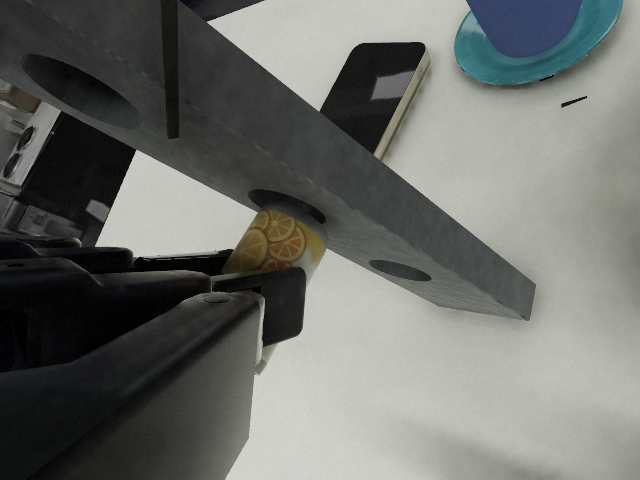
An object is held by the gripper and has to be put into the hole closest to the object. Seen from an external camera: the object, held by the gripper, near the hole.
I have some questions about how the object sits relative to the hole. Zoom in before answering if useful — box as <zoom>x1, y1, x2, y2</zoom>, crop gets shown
<zoom>180, 110, 390, 320</zoom>
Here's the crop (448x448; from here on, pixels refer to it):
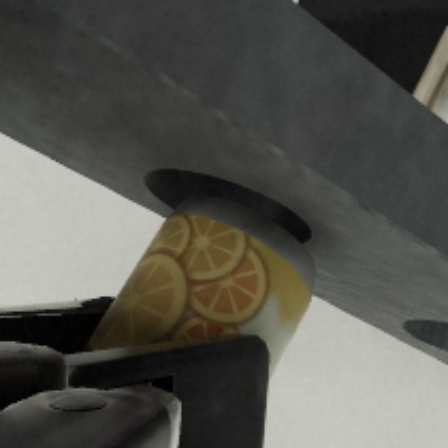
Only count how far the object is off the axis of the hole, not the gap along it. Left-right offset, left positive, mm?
-5.1 mm
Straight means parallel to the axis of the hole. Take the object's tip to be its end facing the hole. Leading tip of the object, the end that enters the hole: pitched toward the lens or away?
Away
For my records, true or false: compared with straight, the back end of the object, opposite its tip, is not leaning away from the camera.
True
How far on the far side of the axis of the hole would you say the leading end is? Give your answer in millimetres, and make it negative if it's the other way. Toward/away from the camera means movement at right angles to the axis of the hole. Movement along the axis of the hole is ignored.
4.0
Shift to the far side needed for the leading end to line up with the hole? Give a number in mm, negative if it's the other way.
-4.0
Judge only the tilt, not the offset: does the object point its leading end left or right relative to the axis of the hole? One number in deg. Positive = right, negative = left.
10
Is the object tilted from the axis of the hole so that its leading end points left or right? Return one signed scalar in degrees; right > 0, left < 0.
10
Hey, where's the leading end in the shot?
(248, 244)
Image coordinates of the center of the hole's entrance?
(227, 209)
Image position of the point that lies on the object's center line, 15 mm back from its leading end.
(206, 318)
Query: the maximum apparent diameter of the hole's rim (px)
177 px
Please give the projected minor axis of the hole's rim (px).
49 px
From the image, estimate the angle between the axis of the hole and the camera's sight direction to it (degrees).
74°
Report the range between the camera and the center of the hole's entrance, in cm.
14.0 cm
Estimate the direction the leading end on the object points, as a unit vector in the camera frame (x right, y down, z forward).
[0.43, -0.81, 0.41]
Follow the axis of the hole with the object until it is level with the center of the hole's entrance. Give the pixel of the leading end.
(254, 225)
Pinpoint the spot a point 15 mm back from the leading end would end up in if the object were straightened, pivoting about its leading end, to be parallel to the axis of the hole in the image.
(219, 328)
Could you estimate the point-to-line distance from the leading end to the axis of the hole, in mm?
6.5 mm
